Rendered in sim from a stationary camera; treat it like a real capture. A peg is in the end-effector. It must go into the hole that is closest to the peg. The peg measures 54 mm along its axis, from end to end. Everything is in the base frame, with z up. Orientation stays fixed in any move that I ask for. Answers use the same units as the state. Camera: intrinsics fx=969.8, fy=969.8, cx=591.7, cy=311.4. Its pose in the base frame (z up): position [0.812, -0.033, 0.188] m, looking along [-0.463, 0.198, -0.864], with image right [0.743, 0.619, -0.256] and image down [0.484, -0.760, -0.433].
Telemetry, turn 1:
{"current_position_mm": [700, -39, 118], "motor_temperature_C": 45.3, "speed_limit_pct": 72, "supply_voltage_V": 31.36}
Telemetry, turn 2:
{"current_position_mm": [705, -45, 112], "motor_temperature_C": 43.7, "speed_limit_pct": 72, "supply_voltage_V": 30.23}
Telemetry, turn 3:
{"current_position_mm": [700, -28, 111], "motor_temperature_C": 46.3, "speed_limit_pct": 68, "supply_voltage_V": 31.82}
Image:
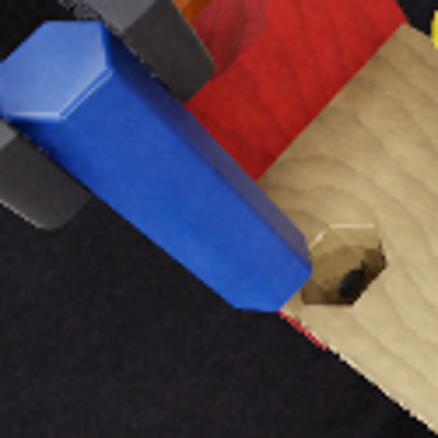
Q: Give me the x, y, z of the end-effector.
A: [700, -28, 111]
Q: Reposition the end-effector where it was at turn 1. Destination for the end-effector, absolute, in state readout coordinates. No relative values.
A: [700, -39, 118]
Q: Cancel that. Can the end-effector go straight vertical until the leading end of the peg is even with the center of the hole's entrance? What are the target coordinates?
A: [700, -28, 104]
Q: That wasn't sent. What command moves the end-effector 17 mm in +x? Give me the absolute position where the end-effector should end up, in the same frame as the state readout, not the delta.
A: [717, -28, 111]
